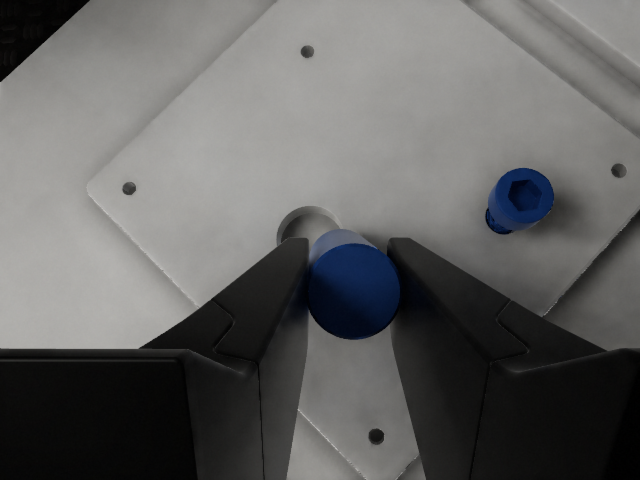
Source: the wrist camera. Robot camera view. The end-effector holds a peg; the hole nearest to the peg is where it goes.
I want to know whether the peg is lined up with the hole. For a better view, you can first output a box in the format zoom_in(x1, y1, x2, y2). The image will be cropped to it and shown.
zoom_in(200, 150, 470, 420)
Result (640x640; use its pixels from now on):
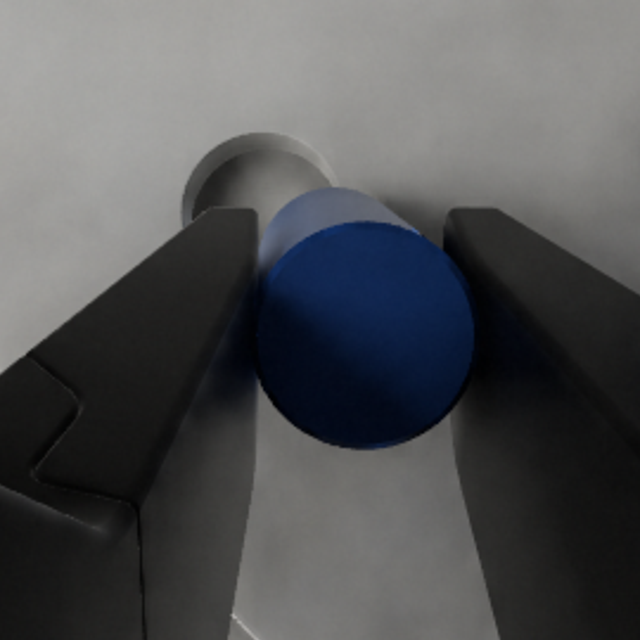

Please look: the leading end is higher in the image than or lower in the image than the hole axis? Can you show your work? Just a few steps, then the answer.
Leading end at [333, 263], hole at [260, 209]
Gap along the axis ≈ 3.5 mm
Pushed straight in, it lands at [335, 268]
Its miss has a component of 60.4 px toward the bottom of the picture
Scale that way ≈ 9.08 px/mm
Offset = 60.4 / 9.08 = 6.7 mm
Answer: Lower

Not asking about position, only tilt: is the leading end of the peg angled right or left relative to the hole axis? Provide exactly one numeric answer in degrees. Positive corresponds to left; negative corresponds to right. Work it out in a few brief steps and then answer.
Leading end at [333, 263]
30 mm back along its center line: [349, 300]
If it were straight, that would be at [321, 203]
The difference has a component of 27.2 px right
At about 12.02 px/mm, that's 27.2 / 12.02 = 2.3 mm
Its top leans asin(2.3 / 30) = 4° that way, so its leading end points left
Answer: 4

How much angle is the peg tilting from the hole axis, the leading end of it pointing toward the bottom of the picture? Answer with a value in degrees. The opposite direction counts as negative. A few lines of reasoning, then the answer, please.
Leading end at [333, 263]
30 mm back along its center line: [349, 300]
If it were straight, that would be at [321, 203]
The difference has a component of 95.4 px toward the bottom of the picture
At about 11.83 px/mm, that's 95.4 / 11.83 = 8.1 mm
Its top leans asin(8.1 / 30) = 16° that way, so its leading end points toward the top of the picture
Answer: -16
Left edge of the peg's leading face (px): [257, 264]
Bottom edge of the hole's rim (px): [260, 287]
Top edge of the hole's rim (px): [261, 132]
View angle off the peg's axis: 6°
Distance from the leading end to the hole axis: 10.4 mm
